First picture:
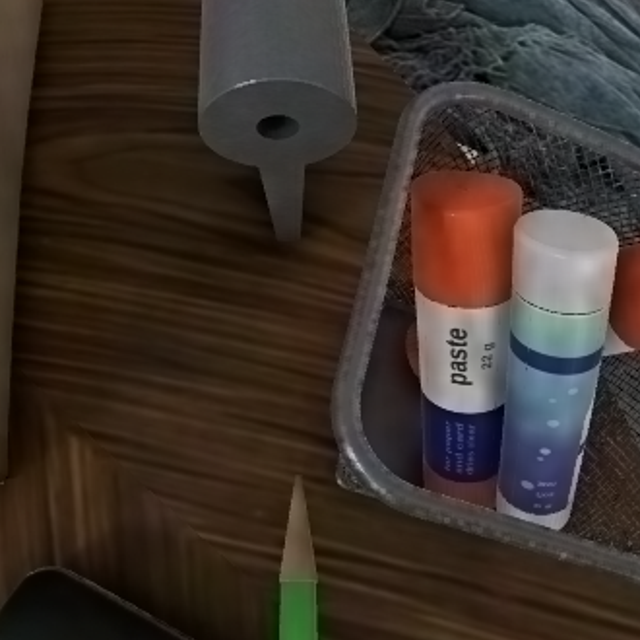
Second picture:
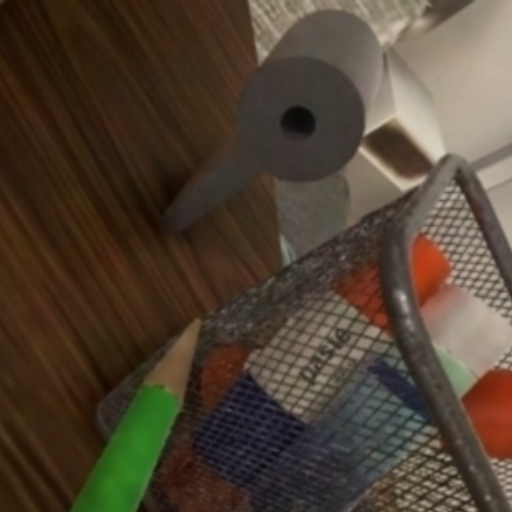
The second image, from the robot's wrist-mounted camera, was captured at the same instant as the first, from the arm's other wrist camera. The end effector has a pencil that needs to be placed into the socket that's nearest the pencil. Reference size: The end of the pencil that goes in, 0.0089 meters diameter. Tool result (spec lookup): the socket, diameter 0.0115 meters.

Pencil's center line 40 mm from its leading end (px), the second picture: (126, 464)
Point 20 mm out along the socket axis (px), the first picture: (279, 186)
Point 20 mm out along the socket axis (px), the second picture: (284, 150)
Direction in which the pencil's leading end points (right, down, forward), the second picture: [0.32, -0.61, 0.73]
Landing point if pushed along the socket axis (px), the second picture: (292, 137)
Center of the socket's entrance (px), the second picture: (297, 123)
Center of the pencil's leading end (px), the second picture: (198, 320)
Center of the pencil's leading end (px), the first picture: (298, 475)
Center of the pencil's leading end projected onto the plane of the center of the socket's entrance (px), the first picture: (287, 135)

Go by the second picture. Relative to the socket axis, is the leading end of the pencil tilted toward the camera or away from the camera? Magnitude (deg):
Away, 4°
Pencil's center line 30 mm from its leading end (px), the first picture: (298, 603)

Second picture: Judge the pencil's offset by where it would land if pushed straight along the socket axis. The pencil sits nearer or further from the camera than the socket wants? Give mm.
Further, 5 mm.

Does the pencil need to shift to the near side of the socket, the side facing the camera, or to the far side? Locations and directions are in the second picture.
near
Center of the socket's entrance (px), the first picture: (277, 127)

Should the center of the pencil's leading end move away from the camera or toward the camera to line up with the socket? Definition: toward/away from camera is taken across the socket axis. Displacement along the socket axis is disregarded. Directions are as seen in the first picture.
Toward

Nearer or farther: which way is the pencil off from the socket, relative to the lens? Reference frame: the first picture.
Farther
